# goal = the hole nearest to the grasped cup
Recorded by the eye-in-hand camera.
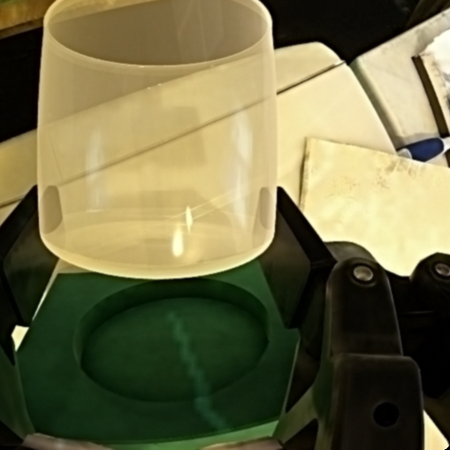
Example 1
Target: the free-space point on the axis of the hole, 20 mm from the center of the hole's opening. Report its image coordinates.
[163, 280]

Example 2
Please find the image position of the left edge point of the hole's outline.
[74, 333]

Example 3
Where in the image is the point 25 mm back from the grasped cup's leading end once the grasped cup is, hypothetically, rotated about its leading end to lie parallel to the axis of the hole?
[144, 151]

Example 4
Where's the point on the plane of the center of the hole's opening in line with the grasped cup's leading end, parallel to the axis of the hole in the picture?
[171, 342]

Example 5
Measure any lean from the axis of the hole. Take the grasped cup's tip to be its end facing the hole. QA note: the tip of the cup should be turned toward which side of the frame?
Right

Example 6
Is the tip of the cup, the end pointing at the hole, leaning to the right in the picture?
No

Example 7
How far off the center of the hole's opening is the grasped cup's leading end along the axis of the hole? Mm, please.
39 mm

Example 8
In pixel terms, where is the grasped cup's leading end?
[157, 240]

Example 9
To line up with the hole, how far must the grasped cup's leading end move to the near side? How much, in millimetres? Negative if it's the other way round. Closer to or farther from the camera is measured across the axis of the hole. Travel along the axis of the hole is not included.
-8

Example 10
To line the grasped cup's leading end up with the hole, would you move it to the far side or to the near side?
far side

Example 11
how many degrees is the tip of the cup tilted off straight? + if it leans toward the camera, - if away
+8°

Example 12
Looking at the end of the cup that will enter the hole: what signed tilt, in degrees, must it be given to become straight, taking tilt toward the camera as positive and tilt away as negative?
-8°

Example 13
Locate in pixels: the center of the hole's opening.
[170, 326]
